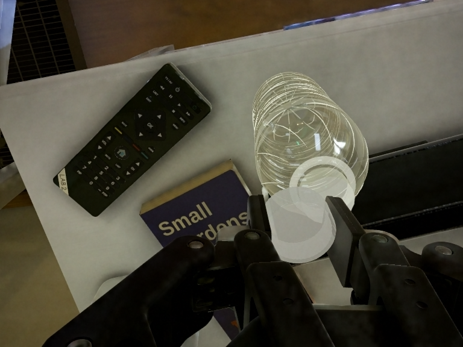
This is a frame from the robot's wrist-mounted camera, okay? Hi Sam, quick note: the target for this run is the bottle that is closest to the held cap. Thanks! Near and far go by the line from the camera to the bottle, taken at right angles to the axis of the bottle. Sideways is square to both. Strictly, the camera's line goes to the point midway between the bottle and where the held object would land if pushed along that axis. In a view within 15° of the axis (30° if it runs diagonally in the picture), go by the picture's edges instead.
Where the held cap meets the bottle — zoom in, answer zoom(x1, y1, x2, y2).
zoom(190, 90, 400, 300)
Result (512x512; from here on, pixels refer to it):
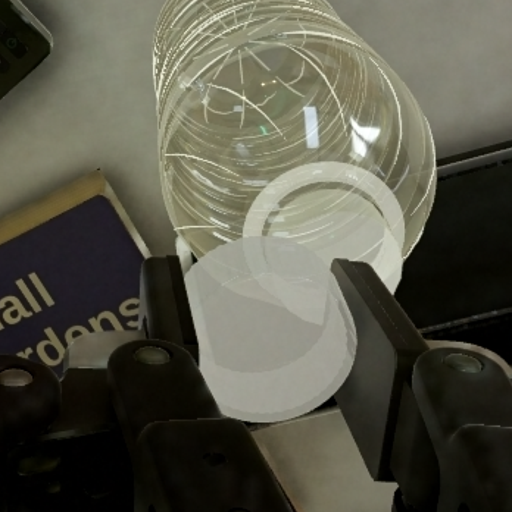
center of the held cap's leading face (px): [256, 310]
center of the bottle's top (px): [337, 270]
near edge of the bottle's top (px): [319, 214]
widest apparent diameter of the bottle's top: 132 px
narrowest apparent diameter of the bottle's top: 113 px
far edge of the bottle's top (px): [354, 323]
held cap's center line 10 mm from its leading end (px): [265, 341]
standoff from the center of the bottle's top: 13.6 mm
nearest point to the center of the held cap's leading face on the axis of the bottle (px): [352, 306]
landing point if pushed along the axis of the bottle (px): [248, 274]
